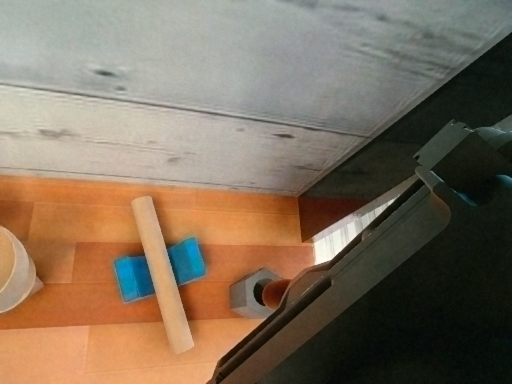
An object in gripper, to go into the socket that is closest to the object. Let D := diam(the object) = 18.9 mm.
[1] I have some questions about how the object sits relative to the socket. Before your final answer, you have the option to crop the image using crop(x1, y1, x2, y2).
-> crop(200, 250, 300, 350)
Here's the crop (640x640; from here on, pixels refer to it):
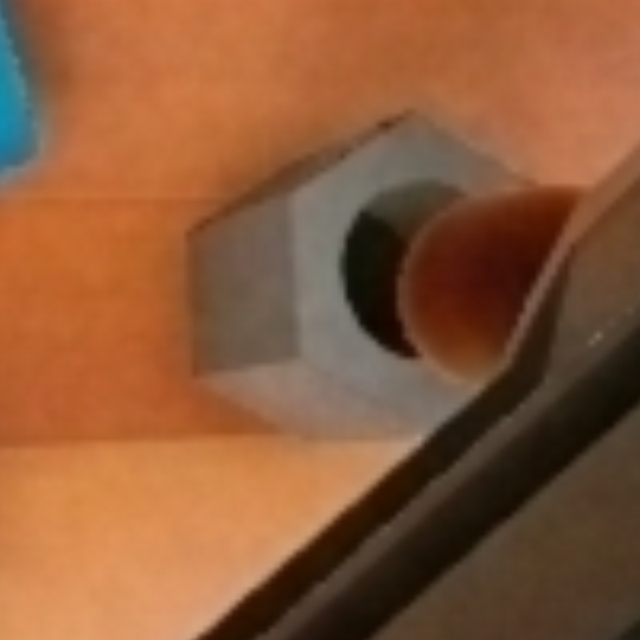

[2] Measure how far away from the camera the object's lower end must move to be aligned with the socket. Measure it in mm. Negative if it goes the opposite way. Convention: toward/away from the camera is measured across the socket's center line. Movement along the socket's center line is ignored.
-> 5.1

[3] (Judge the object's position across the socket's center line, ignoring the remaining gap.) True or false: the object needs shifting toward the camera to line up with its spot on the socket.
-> False

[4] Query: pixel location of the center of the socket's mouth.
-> [424, 268]

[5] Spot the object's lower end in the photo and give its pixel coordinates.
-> [475, 294]

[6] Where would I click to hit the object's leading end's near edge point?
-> [396, 312]

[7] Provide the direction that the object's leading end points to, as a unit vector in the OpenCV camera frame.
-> [-0.29, 0.31, 0.91]

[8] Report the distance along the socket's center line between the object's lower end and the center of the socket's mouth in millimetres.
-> 25.6 mm

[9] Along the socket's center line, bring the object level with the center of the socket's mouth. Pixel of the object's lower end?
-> [390, 312]

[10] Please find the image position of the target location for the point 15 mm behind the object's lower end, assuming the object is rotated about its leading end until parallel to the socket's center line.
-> [533, 282]

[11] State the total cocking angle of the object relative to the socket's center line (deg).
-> 3 degrees
